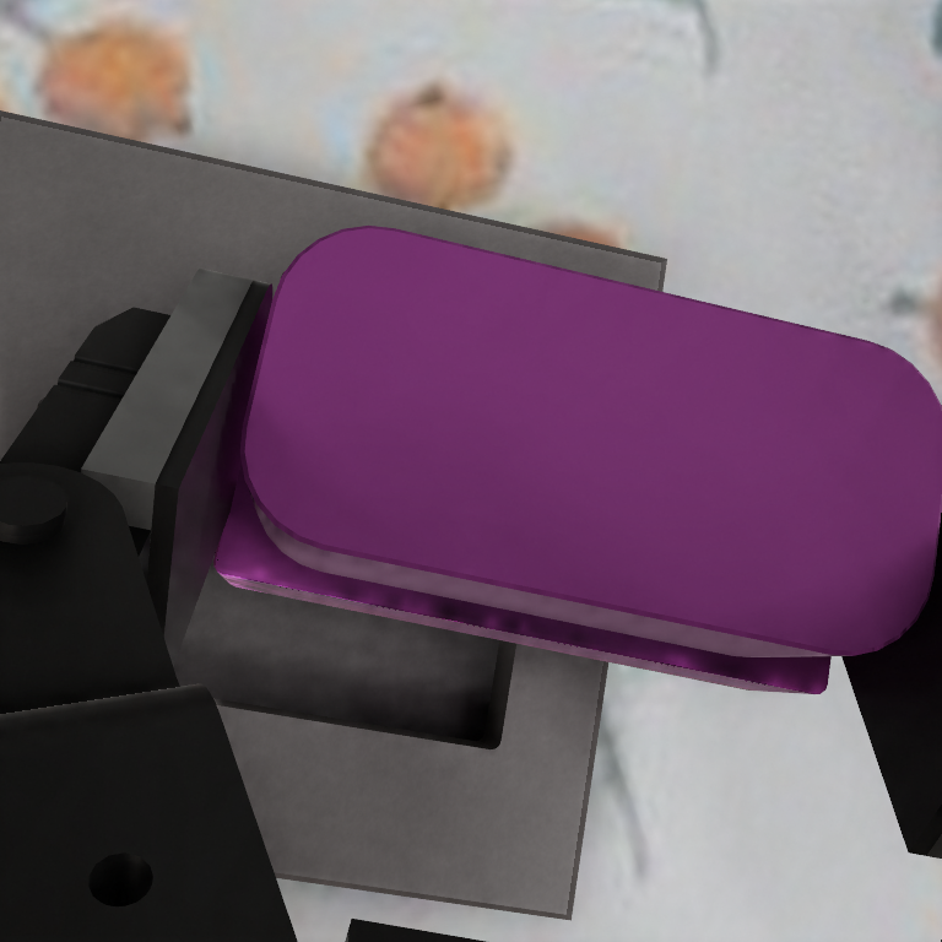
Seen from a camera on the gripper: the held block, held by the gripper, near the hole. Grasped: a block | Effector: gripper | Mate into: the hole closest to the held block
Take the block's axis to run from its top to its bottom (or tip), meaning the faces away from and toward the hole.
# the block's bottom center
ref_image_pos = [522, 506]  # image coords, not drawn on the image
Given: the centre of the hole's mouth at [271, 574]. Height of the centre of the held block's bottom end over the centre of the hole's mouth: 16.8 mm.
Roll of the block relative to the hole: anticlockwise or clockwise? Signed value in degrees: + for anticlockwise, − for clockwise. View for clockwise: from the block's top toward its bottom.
-2
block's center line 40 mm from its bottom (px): [607, 442]
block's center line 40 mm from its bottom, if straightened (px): [615, 451]
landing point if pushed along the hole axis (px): [497, 520]
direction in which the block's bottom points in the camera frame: [-0.14, 0.17, 0.98]
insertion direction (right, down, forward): [-0.15, 0.15, 0.98]
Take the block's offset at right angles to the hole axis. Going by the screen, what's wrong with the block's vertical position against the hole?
It's high
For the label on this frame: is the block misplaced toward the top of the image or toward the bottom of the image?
Top
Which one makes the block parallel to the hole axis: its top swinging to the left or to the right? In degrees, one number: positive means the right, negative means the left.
1
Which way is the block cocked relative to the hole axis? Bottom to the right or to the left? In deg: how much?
right, 1°
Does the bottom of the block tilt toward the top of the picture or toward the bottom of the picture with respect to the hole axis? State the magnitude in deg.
down, 1°
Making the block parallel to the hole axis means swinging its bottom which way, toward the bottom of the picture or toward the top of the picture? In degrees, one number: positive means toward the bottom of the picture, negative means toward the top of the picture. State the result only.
-1
